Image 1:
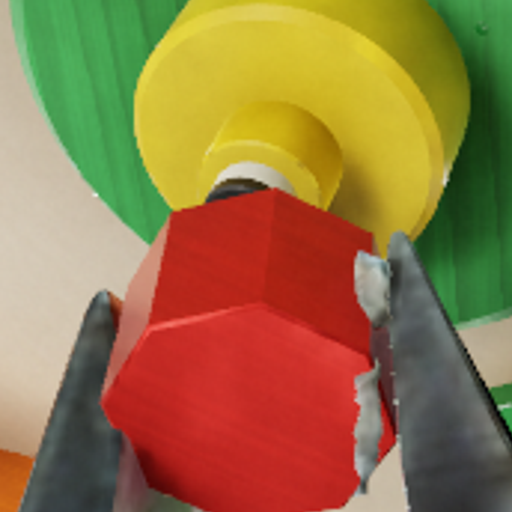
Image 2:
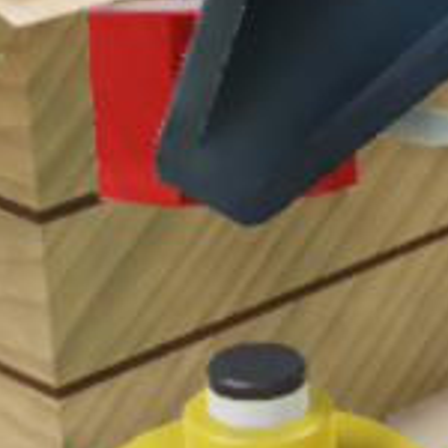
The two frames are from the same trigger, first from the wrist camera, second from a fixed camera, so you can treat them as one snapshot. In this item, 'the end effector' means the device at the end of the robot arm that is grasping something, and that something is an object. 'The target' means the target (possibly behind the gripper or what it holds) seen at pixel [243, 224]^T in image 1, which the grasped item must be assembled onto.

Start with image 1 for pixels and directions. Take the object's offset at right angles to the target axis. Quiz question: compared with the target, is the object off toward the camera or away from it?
Toward it
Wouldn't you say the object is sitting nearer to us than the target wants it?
Yes
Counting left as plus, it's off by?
-4.3 mm
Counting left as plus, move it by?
4.3 mm
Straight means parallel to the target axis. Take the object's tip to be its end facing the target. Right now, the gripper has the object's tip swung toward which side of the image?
Left
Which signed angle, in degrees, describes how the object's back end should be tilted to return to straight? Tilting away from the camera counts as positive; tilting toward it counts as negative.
+8°
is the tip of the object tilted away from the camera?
yes
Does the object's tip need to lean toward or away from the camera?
It needs to lean toward the camera.
